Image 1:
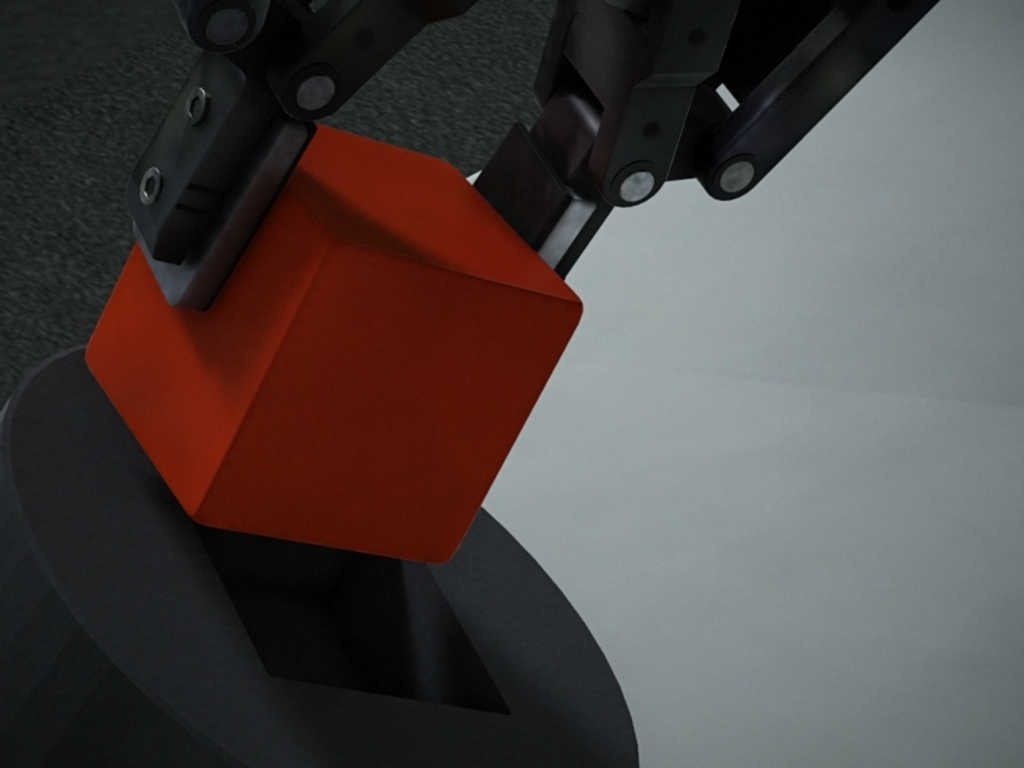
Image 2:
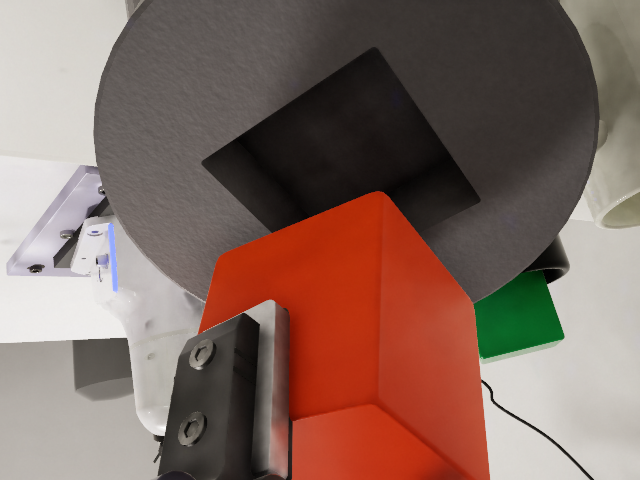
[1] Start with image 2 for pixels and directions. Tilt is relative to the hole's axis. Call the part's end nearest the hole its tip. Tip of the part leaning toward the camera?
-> Yes

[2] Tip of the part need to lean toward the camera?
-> No

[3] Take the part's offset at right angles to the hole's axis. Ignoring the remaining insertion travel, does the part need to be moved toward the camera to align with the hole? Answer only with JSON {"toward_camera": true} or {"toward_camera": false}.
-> {"toward_camera": true}

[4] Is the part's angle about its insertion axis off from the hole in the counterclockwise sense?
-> No.

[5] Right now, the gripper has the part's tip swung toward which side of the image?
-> Right

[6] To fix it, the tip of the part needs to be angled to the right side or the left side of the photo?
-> It needs to be angled to the left side.

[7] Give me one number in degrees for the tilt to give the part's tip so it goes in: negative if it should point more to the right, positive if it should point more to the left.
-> +5°
